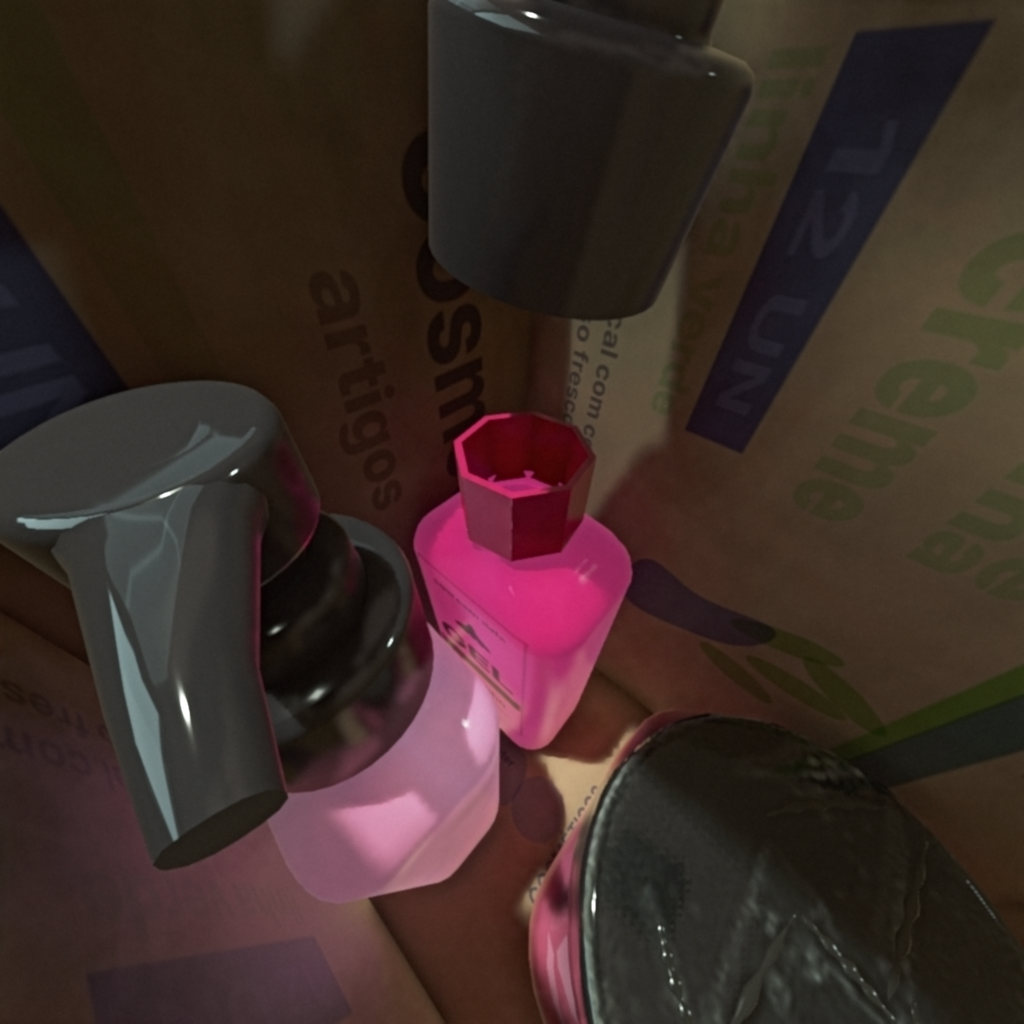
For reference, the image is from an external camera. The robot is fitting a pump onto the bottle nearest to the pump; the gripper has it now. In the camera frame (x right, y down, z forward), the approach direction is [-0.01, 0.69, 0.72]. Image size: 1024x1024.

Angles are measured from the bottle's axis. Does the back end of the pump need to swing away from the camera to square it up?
Yes

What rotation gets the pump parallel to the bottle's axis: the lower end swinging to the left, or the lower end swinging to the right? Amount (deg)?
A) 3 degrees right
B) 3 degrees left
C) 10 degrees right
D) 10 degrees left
C

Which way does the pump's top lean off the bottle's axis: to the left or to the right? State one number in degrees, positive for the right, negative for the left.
10

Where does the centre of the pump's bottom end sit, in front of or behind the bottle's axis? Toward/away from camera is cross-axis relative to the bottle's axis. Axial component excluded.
behind

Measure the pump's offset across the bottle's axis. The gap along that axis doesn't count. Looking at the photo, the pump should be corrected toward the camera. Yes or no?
Yes

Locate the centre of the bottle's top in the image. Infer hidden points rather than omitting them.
(523, 448)

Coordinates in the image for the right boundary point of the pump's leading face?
(657, 282)

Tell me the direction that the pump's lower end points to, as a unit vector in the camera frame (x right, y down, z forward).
[-0.17, 0.58, 0.80]

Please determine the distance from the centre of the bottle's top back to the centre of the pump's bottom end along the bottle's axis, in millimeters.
33.1

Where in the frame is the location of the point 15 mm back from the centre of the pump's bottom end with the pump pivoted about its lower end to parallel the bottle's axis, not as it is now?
(557, 114)

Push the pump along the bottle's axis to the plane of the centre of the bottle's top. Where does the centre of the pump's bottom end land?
(535, 439)

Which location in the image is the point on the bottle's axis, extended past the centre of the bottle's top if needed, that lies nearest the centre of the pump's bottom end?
(531, 263)
